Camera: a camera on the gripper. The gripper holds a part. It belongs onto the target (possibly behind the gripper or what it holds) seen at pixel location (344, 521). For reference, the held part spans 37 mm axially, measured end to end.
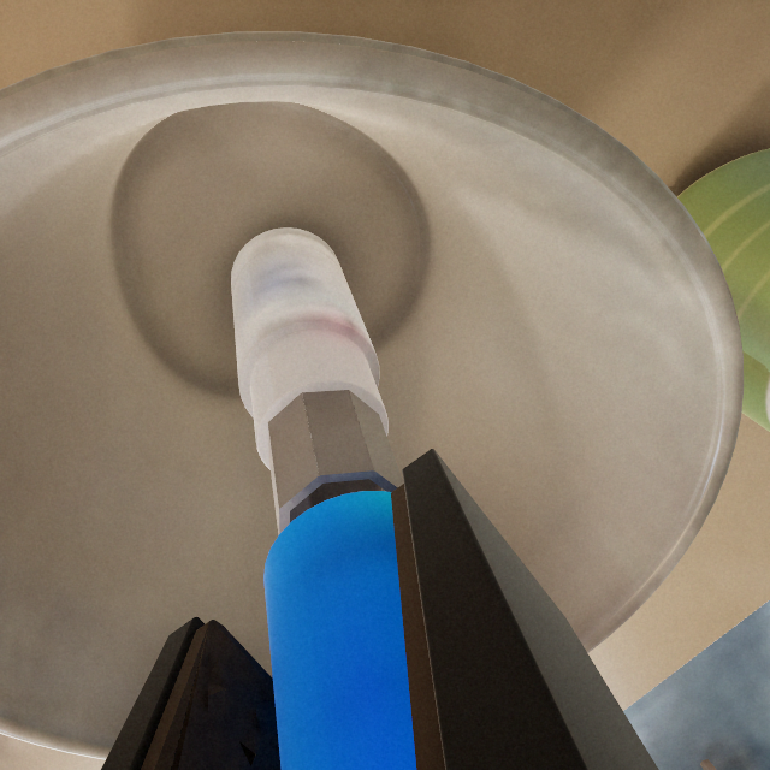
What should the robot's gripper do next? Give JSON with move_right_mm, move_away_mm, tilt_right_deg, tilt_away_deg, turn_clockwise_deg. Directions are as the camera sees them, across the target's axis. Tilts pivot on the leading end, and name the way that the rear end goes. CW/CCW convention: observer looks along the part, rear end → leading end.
{"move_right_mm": -0.5, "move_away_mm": 0.1, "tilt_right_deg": -1, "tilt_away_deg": 4, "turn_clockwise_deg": 0}
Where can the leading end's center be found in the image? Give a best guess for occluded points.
[358, 564]
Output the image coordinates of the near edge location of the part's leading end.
[341, 493]
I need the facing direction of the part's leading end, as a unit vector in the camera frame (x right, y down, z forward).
[-0.22, -0.48, 0.85]
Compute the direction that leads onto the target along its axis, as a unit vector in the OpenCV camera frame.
[-0.22, -0.55, 0.81]
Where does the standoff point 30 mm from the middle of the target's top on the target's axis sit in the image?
[395, 733]
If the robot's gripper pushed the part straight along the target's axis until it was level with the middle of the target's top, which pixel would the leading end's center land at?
[347, 520]
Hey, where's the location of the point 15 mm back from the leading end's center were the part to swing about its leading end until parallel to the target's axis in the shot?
[384, 668]
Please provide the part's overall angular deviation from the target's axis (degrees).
4
